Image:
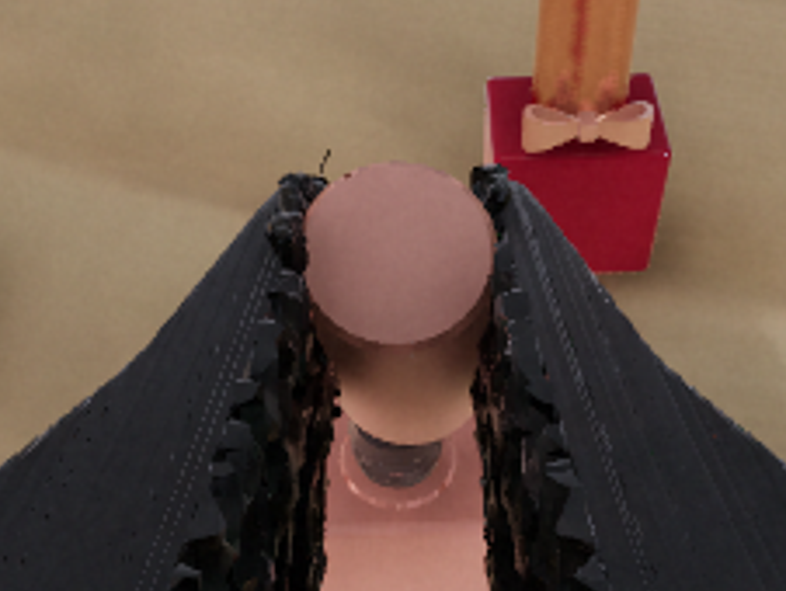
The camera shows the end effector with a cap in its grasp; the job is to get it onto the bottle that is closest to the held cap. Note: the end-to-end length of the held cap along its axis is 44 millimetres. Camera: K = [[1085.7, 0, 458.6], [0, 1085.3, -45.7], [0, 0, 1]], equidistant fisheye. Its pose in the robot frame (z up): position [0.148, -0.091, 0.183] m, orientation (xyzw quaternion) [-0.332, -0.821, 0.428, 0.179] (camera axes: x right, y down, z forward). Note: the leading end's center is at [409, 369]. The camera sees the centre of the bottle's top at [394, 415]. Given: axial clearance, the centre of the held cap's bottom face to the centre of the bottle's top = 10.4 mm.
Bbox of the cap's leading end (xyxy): [332, 297, 486, 444]
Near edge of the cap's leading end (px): [414, 444]
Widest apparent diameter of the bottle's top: 86 px
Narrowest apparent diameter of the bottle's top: 71 px
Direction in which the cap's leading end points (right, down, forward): [-0.02, 0.55, 0.83]
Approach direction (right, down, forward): [-0.01, 0.82, 0.57]
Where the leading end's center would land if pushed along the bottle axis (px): [411, 416]
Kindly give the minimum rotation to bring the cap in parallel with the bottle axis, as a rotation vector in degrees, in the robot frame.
[16, -15, 0]
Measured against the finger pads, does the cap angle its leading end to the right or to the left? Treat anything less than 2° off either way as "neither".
neither
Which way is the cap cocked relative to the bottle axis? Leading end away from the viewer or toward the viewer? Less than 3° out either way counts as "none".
Away
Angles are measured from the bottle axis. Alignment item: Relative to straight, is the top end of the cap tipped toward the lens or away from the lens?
The top end is tipped 22° toward the lens.
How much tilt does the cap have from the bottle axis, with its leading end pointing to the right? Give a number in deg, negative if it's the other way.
+1
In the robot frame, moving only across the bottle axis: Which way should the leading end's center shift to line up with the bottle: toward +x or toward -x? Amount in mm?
+x, 1.3 mm
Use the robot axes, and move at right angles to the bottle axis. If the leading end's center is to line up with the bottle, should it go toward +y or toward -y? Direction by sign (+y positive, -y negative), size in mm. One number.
-1.5
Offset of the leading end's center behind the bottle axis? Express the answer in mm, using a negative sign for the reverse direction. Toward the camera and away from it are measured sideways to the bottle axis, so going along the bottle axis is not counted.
-0.3
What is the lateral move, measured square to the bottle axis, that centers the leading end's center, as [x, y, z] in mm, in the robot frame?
[1.3, -1.5, 0.0]
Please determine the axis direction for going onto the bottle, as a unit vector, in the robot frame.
[0.00, 0.00, -1.00]
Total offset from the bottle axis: 2.0 mm
